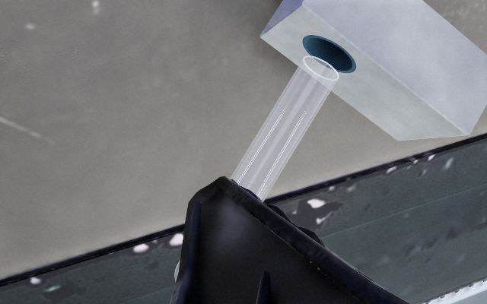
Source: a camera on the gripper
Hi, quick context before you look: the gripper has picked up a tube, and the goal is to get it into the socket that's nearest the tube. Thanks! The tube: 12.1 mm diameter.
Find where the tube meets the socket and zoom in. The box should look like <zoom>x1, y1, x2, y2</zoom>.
<zoom>200, 0, 390, 190</zoom>
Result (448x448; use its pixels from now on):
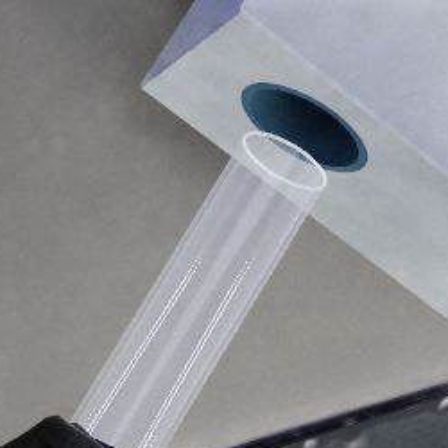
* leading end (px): [285, 160]
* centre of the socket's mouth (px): [303, 128]
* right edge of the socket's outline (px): [356, 161]
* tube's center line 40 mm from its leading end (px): [122, 427]
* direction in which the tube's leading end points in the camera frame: [0.52, -0.84, 0.16]
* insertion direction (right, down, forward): [0.52, -0.83, 0.17]
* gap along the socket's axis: 2.8 mm
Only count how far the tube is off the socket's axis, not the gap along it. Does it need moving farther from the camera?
No.
